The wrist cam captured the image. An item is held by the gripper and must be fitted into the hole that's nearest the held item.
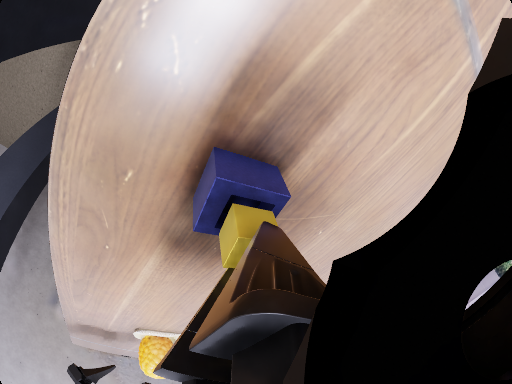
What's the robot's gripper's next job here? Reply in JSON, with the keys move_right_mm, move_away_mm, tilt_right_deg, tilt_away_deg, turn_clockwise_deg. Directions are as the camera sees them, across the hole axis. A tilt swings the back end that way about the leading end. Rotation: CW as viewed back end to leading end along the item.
{"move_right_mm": 0.1, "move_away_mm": -0.1, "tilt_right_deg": 0, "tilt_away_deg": 4, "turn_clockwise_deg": 2}

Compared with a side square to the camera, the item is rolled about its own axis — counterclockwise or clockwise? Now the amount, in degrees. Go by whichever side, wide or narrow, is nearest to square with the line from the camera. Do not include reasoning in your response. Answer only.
31 degrees clockwise

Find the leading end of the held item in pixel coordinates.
(245, 222)

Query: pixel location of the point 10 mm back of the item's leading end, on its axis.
(248, 235)

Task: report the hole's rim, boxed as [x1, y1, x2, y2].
[213, 194, 275, 234]

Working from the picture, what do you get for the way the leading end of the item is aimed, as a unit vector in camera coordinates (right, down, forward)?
[-0.19, -0.59, 0.78]

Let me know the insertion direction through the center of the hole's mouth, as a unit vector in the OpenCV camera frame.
[-0.19, -0.65, 0.73]

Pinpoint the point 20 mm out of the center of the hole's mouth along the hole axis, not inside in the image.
(250, 244)

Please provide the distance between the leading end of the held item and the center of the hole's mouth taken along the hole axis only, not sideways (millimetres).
4.7

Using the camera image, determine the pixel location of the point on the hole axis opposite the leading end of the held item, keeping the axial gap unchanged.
(245, 222)

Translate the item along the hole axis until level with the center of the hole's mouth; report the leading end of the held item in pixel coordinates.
(244, 216)

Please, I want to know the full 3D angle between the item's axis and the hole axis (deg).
4
